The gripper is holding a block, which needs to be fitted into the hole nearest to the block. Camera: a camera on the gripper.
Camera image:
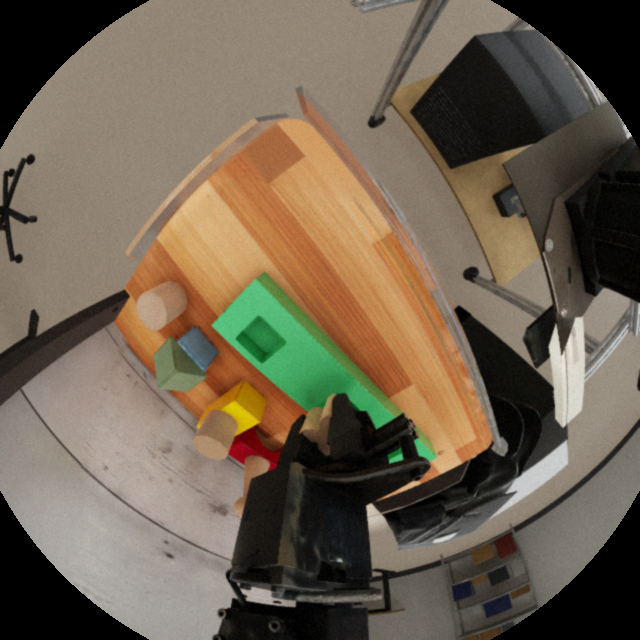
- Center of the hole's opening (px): (336, 409)
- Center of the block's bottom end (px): (332, 414)
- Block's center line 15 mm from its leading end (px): (329, 427)
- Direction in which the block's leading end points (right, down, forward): [0.19, -0.21, 0.96]
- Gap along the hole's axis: 21.4 mm
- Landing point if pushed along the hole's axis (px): (332, 394)
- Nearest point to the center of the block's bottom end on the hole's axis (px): (337, 429)
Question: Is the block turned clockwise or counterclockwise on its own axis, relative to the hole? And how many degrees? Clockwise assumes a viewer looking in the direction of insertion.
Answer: 2° counterclockwise
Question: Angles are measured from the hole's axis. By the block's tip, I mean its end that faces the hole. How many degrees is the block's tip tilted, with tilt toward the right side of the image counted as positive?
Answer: 9°
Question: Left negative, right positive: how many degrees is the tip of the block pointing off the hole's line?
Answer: 9°
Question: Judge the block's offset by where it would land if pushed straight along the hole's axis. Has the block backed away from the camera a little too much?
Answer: No
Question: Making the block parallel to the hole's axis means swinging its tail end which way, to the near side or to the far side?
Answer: Far side
